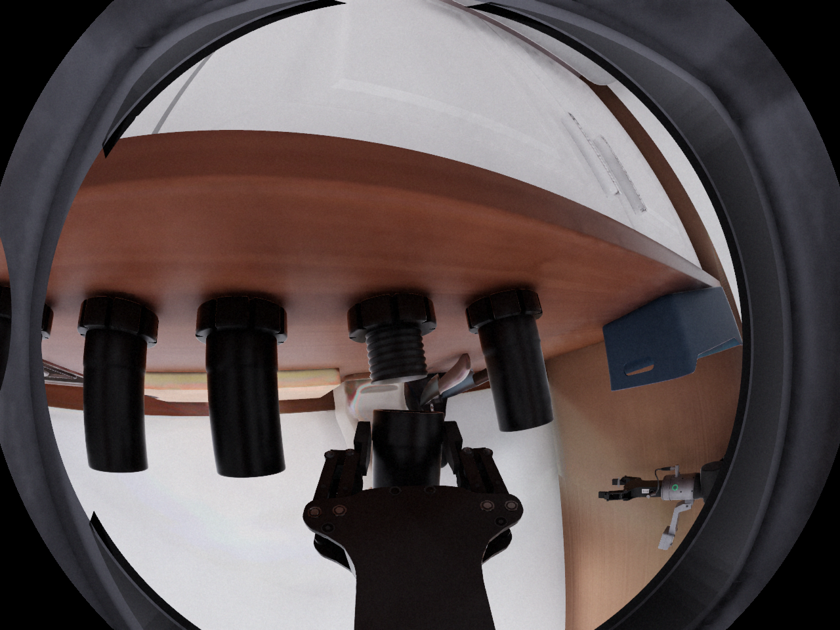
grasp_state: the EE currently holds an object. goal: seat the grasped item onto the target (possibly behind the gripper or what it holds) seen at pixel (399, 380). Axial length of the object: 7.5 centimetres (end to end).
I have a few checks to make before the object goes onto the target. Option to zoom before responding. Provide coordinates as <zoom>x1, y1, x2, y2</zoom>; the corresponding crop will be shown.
<zoom>330, 330, 510, 510</zoom>
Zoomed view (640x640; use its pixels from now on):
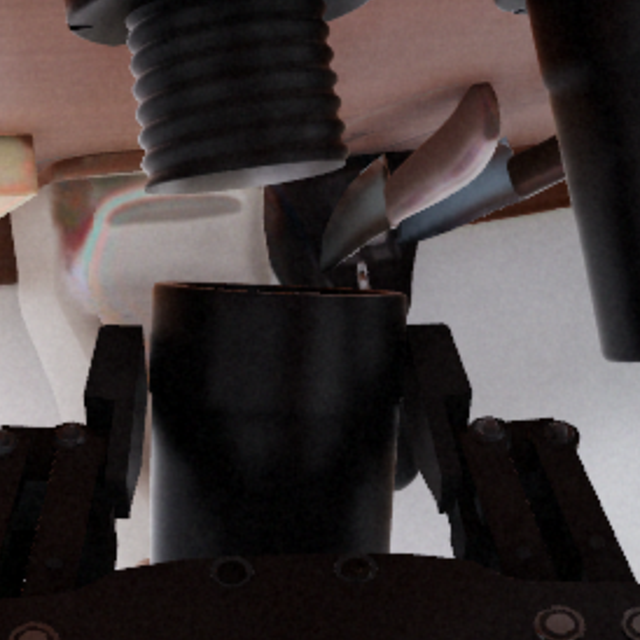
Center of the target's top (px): [246, 179]
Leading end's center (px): [280, 288]
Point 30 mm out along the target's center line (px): [272, 352]
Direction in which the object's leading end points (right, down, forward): [0.04, -0.96, 0.28]
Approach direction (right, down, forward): [-0.15, -0.94, 0.29]
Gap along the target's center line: 19.3 mm
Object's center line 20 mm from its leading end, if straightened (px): [297, 402]
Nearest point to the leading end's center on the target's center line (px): [262, 291]
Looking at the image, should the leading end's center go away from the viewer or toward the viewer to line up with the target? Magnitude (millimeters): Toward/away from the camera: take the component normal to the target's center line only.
Can't tell exactly from this view: probably between 17.0 mm toward and 1.0 mm away. A closer look or another angle would help.
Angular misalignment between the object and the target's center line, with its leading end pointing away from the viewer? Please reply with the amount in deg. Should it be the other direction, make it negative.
-1.4
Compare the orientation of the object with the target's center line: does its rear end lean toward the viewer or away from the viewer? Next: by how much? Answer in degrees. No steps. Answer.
Away, 1.4°
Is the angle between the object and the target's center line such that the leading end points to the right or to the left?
Right
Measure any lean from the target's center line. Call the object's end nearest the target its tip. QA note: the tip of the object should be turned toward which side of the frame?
Left
